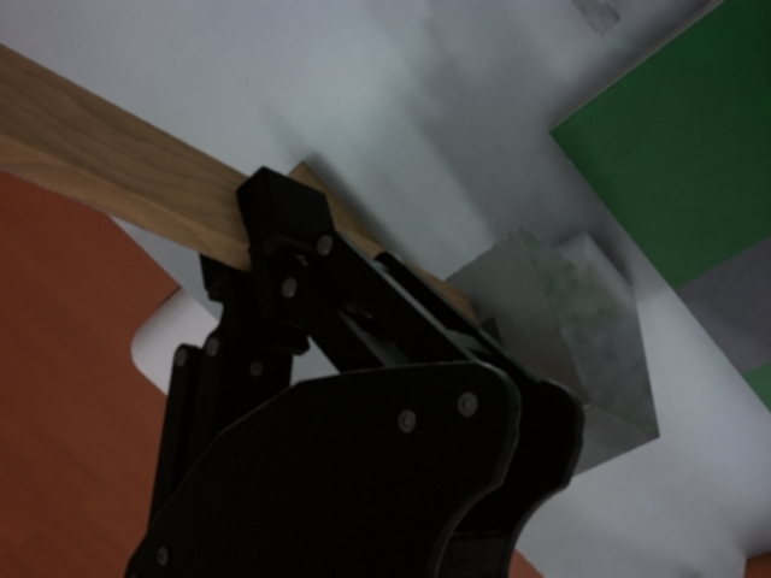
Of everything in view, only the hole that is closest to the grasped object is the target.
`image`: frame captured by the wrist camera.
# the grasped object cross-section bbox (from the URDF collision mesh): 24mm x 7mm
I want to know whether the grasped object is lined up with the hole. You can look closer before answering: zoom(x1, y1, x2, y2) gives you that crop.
zoom(350, 220, 580, 450)
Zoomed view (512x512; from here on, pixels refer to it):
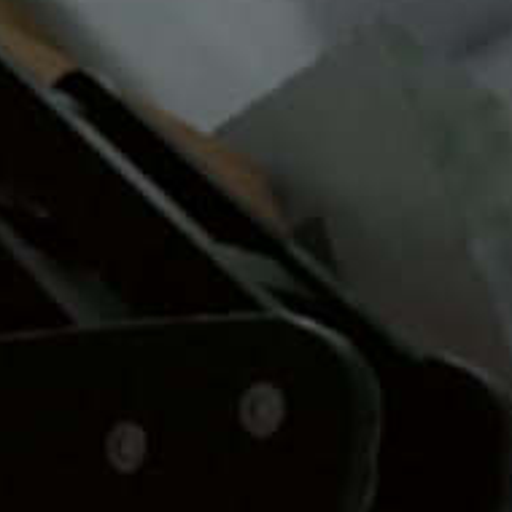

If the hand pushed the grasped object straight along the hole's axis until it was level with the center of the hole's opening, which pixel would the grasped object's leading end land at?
(272, 245)

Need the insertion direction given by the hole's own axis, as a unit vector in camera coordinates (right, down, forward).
[0.68, 0.34, 0.65]

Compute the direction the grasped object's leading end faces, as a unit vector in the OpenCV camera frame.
[0.67, 0.32, 0.67]

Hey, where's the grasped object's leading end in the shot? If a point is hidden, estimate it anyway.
(267, 242)

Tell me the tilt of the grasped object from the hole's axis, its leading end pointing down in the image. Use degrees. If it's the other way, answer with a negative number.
-1

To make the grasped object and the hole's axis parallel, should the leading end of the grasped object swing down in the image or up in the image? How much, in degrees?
Down, 1°

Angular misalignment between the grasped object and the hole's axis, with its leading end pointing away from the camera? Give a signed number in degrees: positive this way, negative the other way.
1

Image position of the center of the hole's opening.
(322, 309)

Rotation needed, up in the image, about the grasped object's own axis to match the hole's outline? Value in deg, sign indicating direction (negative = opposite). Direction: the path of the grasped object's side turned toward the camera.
-6

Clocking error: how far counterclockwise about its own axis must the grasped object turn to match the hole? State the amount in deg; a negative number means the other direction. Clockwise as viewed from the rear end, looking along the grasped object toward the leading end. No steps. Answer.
-6

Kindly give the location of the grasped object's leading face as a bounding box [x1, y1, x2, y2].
[217, 157, 321, 333]

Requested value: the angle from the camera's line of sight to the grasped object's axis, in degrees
40°

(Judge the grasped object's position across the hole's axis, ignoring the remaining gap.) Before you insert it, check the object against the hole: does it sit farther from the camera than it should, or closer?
Farther

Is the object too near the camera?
No
